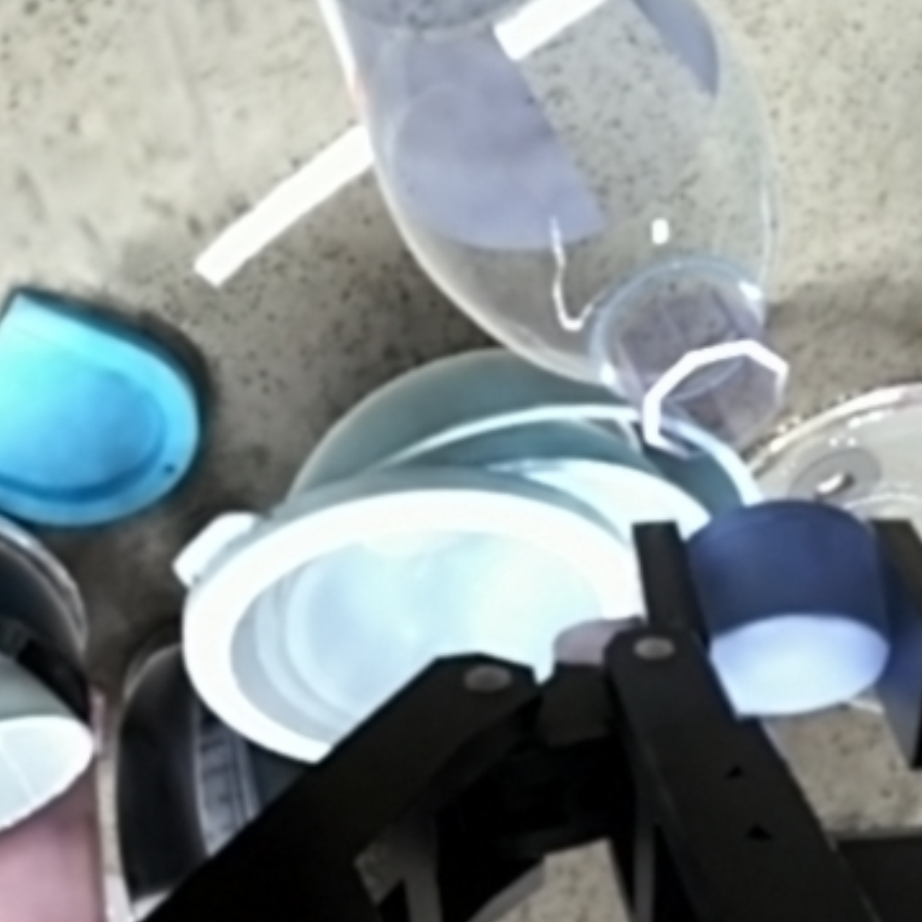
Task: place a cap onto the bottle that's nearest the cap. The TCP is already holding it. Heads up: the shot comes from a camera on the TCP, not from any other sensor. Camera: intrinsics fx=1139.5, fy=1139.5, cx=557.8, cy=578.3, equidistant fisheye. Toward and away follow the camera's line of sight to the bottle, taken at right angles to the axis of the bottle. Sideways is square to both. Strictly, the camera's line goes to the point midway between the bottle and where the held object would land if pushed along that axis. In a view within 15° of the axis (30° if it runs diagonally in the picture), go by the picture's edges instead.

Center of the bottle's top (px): [717, 403]
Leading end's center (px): [774, 559]
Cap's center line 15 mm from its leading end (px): [785, 647]
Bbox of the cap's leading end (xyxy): [674, 497, 874, 613]
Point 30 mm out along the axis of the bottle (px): [792, 547]
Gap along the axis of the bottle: 0.026 m
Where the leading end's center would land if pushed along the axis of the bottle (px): [713, 438]

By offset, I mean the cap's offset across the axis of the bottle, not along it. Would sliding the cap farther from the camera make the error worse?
Yes

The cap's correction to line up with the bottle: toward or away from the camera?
Toward

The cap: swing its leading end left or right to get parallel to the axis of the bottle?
Left

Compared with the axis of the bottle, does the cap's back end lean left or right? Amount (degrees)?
Left, 16°
